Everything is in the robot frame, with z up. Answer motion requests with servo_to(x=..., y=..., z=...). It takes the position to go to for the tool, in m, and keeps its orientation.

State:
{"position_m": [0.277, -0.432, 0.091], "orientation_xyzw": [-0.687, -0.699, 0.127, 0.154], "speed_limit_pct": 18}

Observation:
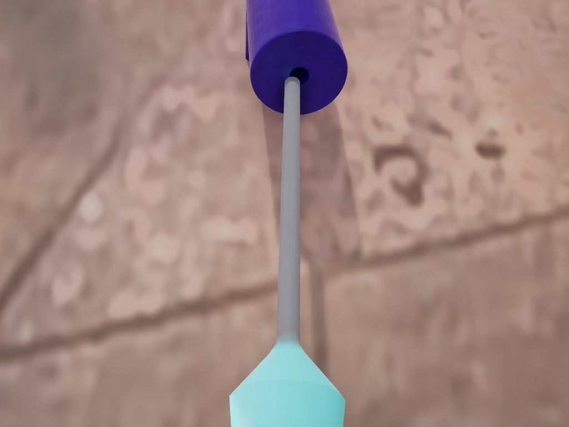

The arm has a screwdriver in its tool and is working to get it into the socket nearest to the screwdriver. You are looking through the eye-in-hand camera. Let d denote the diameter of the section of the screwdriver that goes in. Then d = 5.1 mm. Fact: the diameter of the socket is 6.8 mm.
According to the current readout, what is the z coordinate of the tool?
0.091
